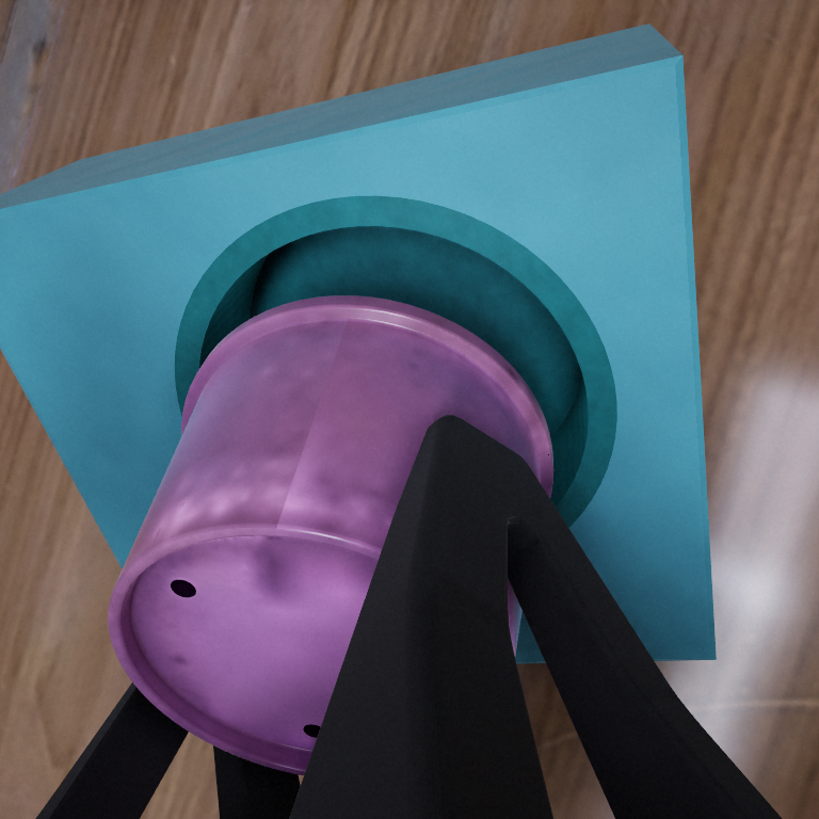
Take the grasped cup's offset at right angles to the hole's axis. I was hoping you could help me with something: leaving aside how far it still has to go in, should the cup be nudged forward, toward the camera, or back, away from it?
forward

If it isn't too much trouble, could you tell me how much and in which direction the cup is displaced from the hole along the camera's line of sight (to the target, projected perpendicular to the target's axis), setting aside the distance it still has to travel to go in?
5 mm away from the camera

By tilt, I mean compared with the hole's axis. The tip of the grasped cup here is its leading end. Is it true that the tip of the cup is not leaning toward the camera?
No

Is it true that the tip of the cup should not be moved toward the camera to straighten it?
Yes

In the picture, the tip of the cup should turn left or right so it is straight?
right

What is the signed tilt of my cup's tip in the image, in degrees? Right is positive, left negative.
-3°

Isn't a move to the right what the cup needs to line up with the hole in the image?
Yes
